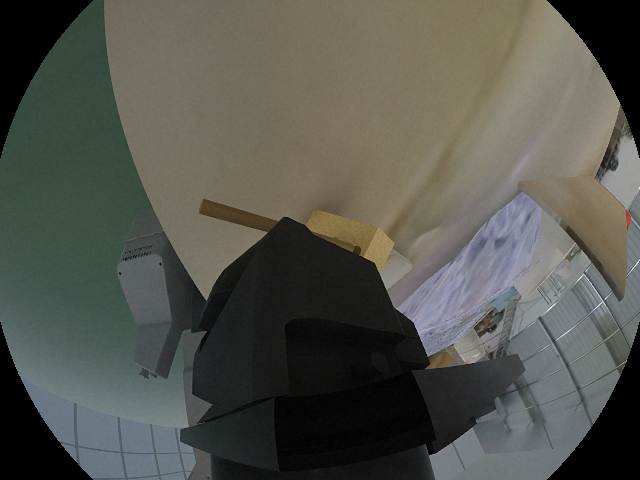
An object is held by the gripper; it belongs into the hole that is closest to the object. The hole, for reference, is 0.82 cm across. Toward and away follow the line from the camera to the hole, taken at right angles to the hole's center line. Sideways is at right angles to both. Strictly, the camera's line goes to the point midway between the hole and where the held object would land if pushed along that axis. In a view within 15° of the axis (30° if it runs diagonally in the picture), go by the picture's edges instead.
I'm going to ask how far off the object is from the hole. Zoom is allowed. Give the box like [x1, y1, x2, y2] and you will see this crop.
[300, 180, 400, 280]
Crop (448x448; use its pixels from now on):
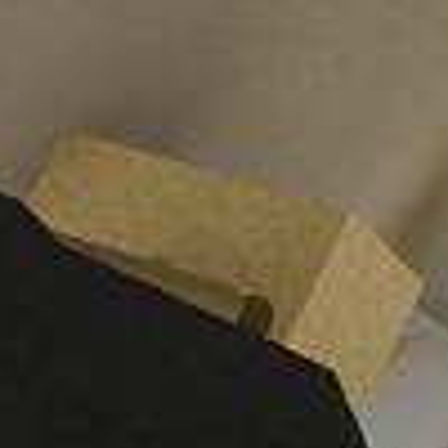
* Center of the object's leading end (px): (225, 307)
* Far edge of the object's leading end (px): (210, 297)
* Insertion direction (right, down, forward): [0.64, 0.39, 0.67]
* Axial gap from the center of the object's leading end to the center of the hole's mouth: 3 mm
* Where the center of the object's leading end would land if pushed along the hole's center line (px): (237, 315)
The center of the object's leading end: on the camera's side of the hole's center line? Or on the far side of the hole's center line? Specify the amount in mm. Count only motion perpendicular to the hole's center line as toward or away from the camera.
2 mm to the far side
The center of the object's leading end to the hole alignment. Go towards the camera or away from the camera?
Towards
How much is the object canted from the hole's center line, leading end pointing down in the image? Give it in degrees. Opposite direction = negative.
-12
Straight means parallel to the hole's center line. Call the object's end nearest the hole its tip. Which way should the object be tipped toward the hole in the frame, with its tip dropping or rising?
dropping
